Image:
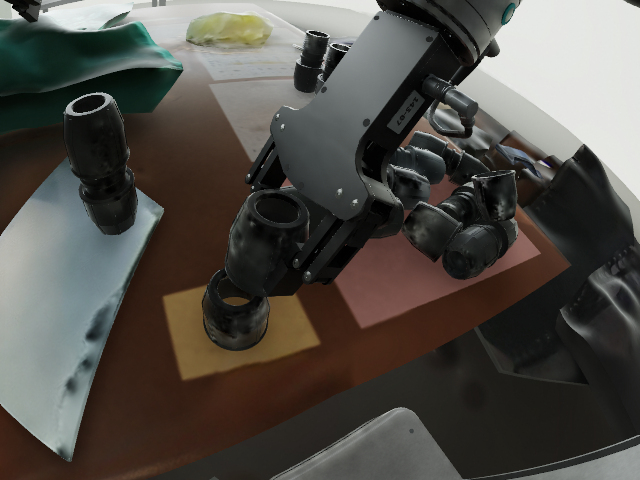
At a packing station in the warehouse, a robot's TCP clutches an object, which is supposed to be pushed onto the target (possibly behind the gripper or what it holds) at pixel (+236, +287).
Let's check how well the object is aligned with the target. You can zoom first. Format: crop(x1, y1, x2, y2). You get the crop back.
crop(160, 170, 350, 360)
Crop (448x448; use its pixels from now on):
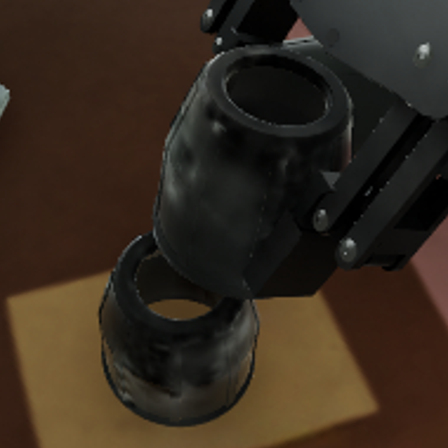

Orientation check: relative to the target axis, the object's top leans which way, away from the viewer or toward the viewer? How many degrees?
Away, 6.8 deg

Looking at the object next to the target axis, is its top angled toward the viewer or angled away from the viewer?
Away

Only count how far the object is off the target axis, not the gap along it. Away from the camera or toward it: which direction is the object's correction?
Toward the camera.

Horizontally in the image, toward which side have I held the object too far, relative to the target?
The right.

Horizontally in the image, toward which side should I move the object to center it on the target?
The left.

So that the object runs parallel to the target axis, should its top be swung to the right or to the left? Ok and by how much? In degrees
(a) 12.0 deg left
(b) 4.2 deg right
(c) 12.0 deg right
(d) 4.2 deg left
d

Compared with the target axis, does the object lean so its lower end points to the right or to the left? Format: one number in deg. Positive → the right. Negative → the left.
-4.2

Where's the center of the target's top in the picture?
[180, 277]

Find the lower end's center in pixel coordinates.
[241, 227]

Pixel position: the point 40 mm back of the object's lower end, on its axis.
[272, 109]

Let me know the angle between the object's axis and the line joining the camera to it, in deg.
42.8 deg

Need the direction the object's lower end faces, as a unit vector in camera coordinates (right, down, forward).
[-0.29, 0.71, 0.64]

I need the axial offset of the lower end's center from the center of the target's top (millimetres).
6.3 mm

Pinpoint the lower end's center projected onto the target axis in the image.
[180, 264]

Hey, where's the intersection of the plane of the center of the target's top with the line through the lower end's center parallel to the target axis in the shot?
[239, 241]
